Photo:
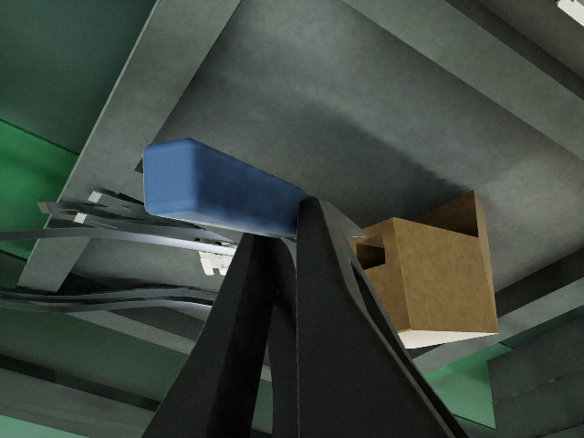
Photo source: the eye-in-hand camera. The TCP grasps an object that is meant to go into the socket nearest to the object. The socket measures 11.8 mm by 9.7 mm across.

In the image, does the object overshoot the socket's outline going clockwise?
Yes.
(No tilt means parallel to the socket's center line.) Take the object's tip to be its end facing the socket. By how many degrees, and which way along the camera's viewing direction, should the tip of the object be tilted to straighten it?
28° toward the camera
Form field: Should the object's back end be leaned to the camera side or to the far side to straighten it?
The back end should be leaned 28° to the far side.
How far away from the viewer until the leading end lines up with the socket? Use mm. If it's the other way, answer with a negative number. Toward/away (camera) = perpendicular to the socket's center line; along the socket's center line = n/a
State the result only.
0.6
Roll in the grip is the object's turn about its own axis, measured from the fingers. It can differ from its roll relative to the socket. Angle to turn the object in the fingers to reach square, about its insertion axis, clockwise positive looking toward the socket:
-16°
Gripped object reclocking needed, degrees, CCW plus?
+16°
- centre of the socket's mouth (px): (370,252)
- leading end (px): (362,236)
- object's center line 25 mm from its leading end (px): (341,229)
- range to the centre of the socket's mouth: 18.7 cm
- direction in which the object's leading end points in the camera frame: [0.35, 0.10, 0.93]
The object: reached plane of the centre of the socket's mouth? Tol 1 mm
no
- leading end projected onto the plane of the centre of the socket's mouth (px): (374,238)
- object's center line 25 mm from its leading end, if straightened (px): (305,224)
